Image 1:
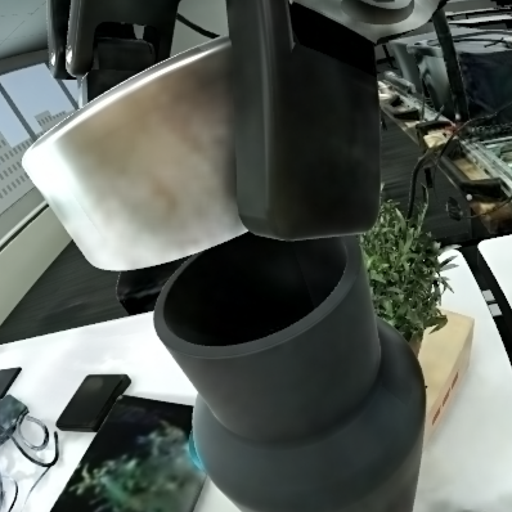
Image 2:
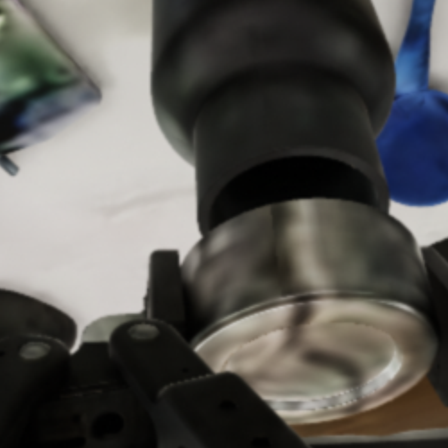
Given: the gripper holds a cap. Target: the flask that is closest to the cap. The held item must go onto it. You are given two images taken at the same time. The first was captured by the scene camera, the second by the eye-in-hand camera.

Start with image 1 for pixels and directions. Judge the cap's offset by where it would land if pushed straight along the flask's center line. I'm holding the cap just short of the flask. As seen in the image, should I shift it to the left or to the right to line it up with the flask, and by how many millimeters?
To the left, 0.9 mm
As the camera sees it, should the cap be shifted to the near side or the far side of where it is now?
the near side
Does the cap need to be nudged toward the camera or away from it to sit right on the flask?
Toward it
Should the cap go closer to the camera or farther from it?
Closer
